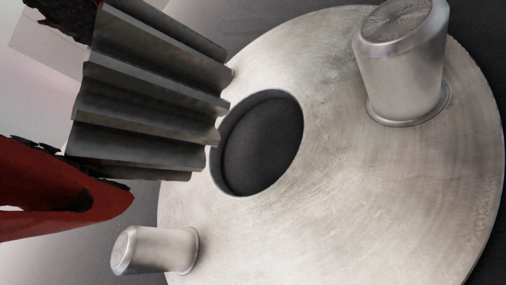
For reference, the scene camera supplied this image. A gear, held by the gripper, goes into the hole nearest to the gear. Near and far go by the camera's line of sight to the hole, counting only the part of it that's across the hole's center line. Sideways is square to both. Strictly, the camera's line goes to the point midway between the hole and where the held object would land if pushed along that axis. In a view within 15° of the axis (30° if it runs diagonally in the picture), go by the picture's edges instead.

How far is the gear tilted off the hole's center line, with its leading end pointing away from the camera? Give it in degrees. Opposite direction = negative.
-2
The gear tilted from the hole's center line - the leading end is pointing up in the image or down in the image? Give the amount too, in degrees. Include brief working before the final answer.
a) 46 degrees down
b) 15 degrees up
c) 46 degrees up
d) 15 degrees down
Leading end at [193, 112]
20 mm back along its center line: [116, 90]
If it were straight, that would be at [124, 70]
The difference has a component of 21.3 px down in the image
At about 4.12 px/mm, that's 21.3 / 4.12 = 5.2 mm
Its rear end leans asin(5.2 / 20) = 15° that way, so its leading end points up in the image
Answer: b
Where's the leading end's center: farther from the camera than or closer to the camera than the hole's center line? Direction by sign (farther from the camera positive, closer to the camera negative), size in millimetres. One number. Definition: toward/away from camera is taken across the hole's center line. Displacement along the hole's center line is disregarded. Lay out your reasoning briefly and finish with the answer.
Leading end at [193, 112], hole at [248, 137]
Gap along the axis ≈ 29.3 mm
Pushed straight in, it lands at [250, 148]
Its miss has a component of 7.6 px closer to the camera
Scale that way ≈ 1.58 px/mm
Offset = 7.6 / 1.58 = 4.8 mm
Answer: -4.8
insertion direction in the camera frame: [0.61, 0.40, 0.69]
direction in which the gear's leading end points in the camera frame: [0.74, 0.18, 0.64]
